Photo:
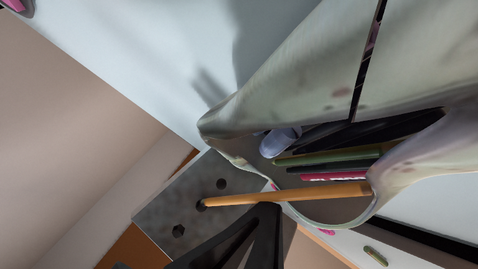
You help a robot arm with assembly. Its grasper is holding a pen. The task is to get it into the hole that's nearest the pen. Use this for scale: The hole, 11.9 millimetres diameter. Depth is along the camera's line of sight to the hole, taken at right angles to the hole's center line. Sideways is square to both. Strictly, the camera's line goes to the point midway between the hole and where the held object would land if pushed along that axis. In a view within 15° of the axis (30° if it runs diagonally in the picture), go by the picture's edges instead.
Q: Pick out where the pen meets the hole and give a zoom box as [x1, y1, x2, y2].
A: [150, 150, 250, 250]
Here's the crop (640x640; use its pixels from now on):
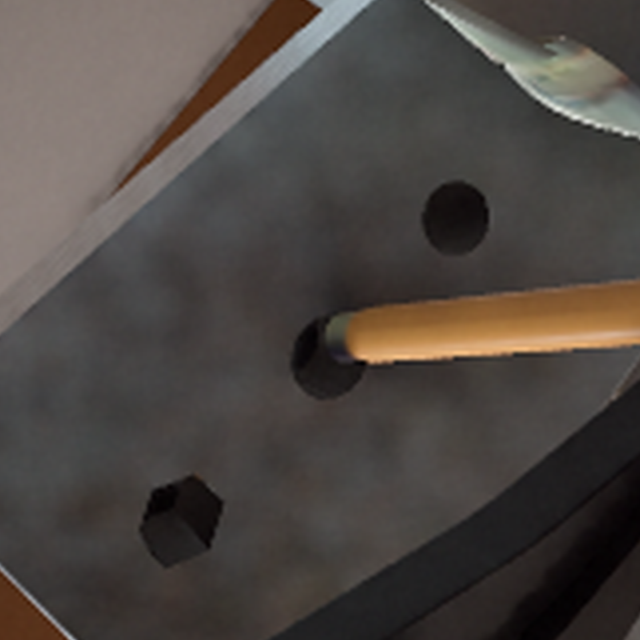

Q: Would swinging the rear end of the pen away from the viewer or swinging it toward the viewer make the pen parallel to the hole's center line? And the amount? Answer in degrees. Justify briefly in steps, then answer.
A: Leading end at x=336, y=337
50 mm back along its center line: x=602, y=314
If it were straight, that would be at x=481, y=385
The difference has a component of 113.0 px away from the viewer
At about 7.33 px/mm, that's 113.0 / 7.33 = 15.4 mm
Its rear end leans asin(15.4 / 50) = 18° that way, so its leading end points toward the viewer
So: 18° toward

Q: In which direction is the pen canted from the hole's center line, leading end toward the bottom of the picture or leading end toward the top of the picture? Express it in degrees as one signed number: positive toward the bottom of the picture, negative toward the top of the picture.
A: 14

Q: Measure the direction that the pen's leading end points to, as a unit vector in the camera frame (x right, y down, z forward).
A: [-0.78, 0.27, 0.56]

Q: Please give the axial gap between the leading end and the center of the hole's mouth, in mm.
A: 1.0

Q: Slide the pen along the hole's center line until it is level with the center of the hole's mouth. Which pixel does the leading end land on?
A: x=334, y=336
